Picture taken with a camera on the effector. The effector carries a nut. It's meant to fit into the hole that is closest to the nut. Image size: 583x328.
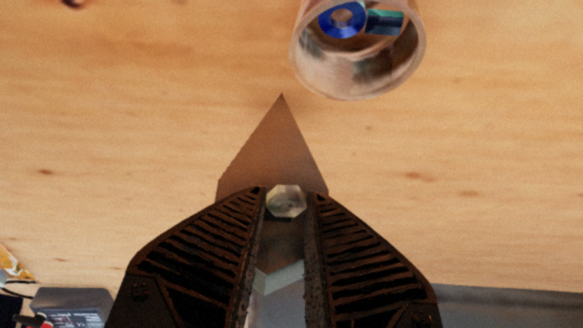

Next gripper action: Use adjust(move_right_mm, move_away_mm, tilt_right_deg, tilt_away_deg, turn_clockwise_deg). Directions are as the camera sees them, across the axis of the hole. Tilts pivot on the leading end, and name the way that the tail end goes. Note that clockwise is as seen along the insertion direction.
adjust(-4.4, 2.0, 0, -2, 5)
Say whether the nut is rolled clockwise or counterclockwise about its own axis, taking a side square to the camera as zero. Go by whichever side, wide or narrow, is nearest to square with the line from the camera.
counterclockwise
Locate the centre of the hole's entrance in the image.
(271, 212)
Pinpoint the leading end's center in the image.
(284, 210)
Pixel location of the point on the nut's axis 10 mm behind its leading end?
(287, 193)
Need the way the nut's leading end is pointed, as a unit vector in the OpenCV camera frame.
[-0.10, 0.61, 0.78]
